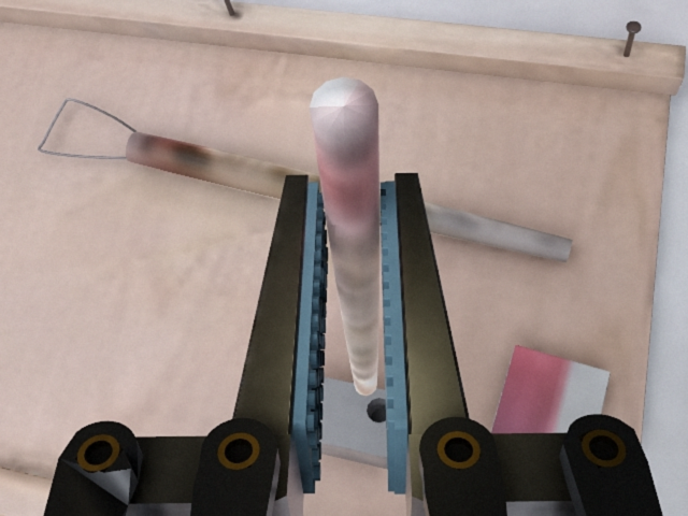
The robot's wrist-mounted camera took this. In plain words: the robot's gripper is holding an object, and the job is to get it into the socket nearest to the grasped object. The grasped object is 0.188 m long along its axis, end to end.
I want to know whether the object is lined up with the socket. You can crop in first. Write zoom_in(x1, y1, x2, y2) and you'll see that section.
zoom_in(330, 350, 440, 460)
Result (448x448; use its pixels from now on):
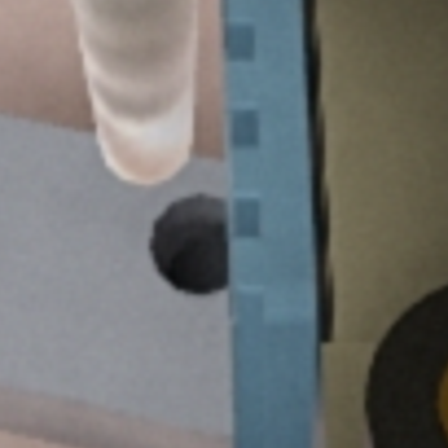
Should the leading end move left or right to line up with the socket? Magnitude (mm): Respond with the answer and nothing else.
Right, 2 mm
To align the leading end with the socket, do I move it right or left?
Right
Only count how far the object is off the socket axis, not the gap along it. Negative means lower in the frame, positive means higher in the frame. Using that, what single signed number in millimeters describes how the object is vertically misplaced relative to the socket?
+2 mm
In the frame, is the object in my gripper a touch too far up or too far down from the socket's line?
up
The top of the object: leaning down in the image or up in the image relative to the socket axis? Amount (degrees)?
Down, 1 degree
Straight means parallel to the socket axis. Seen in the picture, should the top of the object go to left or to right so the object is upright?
left
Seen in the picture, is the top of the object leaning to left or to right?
right
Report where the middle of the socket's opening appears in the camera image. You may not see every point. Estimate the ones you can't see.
x=200, y=244
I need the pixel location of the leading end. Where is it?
x=145, y=138
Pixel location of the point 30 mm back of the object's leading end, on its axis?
x=139, y=53
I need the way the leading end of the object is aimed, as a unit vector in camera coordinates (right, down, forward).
[0.04, 0.38, 0.92]
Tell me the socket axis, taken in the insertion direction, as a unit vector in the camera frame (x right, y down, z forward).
[0.12, 0.39, 0.91]
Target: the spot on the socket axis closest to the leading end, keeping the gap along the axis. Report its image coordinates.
x=172, y=161
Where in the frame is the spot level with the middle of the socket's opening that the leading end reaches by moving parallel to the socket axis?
x=176, y=224
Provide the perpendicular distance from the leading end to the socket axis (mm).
3 mm
